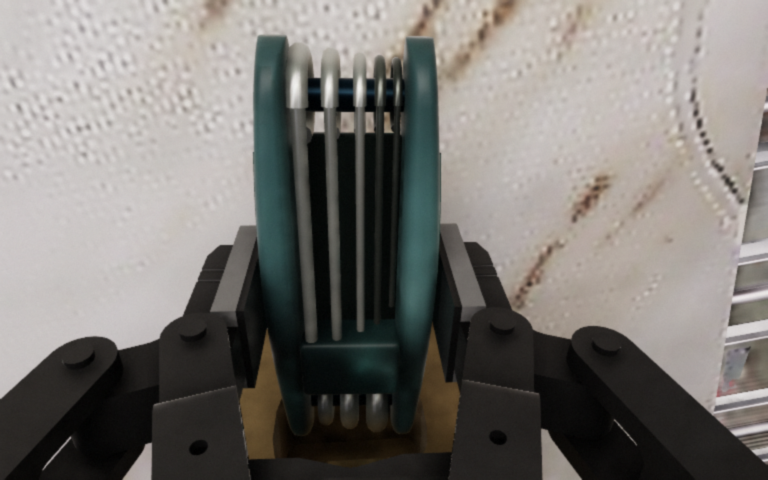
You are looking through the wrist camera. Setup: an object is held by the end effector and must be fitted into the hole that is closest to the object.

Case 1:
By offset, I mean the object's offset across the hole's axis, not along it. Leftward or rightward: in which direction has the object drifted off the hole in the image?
Rightward

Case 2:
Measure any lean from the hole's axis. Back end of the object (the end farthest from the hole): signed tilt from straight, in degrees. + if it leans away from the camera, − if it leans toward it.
-5°

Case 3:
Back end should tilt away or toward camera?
away

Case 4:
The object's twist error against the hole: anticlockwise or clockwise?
The twist error is clockwise.

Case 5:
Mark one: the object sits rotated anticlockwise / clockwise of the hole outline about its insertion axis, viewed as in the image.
clockwise
